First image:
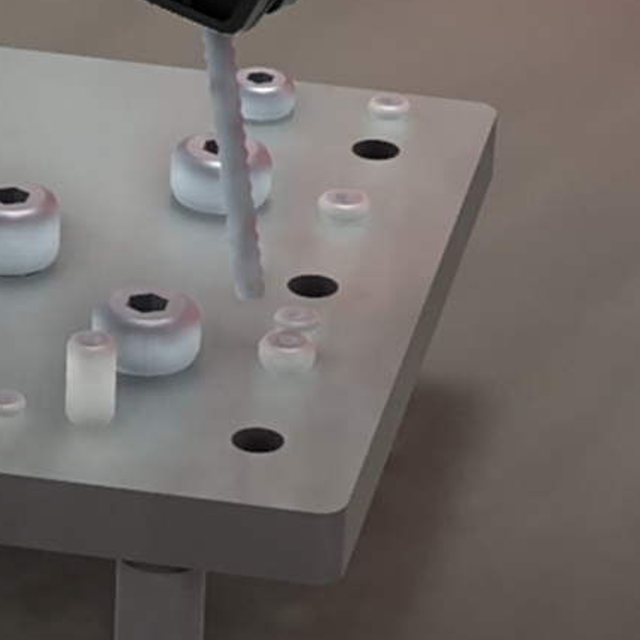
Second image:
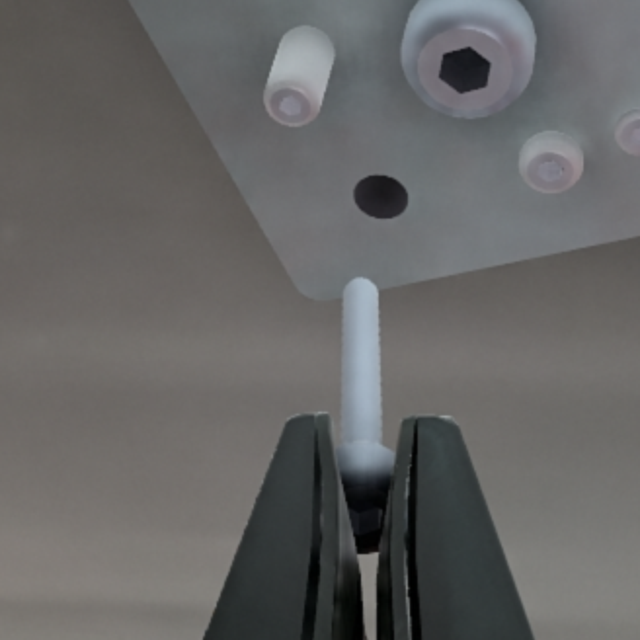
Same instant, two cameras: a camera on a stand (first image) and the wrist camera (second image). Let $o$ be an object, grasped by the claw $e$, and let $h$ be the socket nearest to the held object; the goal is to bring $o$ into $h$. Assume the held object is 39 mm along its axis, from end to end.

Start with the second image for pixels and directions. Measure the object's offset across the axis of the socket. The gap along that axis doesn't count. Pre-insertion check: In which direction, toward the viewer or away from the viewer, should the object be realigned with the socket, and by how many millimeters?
Away from the viewer, 2.0 mm
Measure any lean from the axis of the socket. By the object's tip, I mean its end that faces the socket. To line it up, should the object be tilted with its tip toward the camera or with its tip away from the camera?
Tilt it 18° with its tip toward the camera.
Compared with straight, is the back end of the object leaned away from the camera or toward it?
Toward the camera
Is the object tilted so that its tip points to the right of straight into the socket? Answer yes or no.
no
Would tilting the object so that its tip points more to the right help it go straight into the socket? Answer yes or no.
yes
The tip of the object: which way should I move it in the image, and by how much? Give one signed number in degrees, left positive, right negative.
-5°
